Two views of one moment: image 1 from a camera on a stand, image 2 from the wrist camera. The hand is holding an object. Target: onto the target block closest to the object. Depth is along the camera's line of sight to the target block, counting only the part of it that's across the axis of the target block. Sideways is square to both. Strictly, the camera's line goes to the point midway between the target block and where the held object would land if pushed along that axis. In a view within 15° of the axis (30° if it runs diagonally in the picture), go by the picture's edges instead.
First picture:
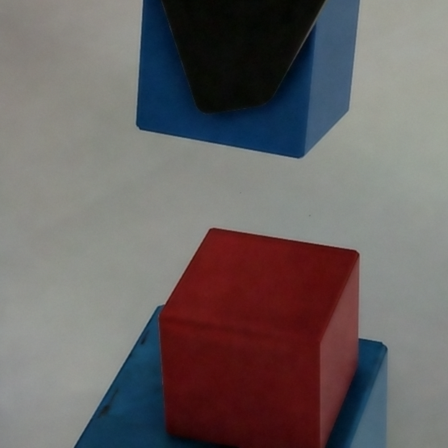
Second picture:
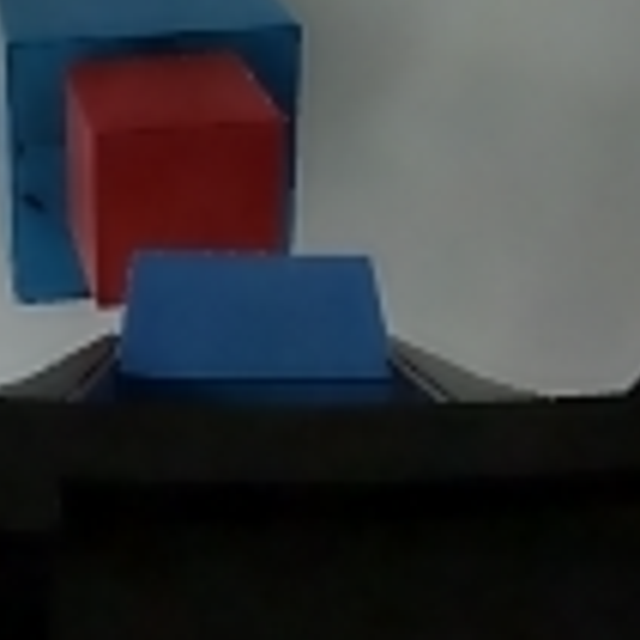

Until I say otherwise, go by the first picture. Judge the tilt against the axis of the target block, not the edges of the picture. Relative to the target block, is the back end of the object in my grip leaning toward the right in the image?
Yes
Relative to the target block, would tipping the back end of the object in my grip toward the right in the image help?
No
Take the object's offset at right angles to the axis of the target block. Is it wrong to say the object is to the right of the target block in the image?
Yes
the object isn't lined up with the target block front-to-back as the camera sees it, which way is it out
back, away from the camera
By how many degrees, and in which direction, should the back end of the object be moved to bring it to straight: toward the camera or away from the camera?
13°, toward the camera
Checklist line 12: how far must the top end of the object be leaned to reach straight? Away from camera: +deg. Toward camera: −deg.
-13°
